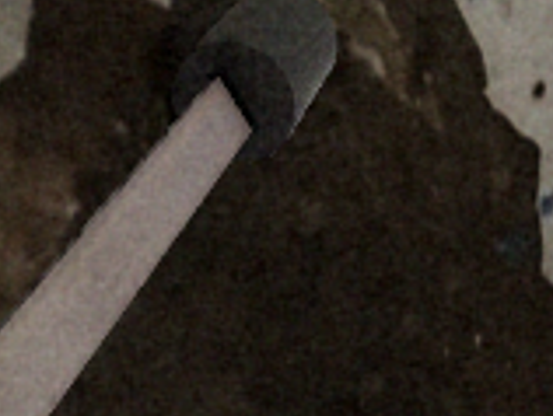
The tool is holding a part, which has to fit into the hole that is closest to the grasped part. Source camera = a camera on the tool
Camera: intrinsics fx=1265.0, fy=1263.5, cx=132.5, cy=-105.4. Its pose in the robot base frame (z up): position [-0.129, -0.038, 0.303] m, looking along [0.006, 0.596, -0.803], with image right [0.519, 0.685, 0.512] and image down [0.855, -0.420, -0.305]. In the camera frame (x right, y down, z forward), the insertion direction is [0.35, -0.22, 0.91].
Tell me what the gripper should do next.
Twist the part 2° clockwise, as seen from its rear end. Then guide it straight in.

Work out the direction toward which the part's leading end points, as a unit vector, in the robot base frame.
[0.00, 0.88, -0.47]

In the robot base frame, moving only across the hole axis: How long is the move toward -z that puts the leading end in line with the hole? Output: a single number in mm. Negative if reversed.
0.0

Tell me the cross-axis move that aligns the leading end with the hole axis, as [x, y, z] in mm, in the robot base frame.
[-0.2, 0.0, 0.0]
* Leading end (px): (230, 105)
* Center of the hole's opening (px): (232, 102)
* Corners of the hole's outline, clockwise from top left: (205, 74), (223, 65), (260, 130), (242, 138)
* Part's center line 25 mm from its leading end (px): (199, 146)
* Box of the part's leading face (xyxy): [209, 76, 252, 135]
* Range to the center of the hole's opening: 32.2 cm
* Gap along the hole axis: 2.2 mm
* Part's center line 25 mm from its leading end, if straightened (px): (200, 146)
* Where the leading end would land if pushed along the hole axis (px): (233, 102)
